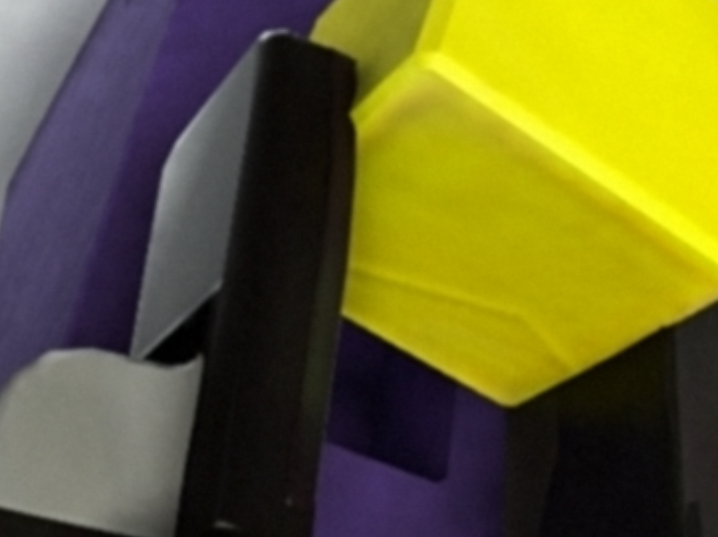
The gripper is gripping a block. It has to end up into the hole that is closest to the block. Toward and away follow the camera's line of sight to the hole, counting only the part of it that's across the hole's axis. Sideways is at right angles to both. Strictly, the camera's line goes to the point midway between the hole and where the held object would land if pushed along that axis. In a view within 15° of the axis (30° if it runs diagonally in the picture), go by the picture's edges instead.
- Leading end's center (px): (407, 211)
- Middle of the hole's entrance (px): (329, 298)
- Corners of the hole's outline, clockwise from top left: (219, 113), (473, 240), (445, 486), (149, 371)
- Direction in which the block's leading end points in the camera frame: [-0.60, 0.45, 0.66]
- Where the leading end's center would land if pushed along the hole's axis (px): (329, 271)
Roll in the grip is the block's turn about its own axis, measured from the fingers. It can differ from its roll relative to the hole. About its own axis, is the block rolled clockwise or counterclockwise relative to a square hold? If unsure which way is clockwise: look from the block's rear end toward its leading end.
Clockwise
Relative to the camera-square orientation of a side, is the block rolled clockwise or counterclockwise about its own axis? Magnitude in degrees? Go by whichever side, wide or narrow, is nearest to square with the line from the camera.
27.1° counterclockwise
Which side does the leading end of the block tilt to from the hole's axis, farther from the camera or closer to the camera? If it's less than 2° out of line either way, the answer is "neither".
neither
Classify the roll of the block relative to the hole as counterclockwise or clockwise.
Clockwise
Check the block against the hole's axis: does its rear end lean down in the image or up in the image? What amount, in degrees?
0.4° up
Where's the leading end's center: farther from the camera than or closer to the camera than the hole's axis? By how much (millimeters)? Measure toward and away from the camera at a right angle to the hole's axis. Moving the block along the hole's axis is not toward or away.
2.1 mm farther
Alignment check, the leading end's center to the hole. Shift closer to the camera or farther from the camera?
Closer
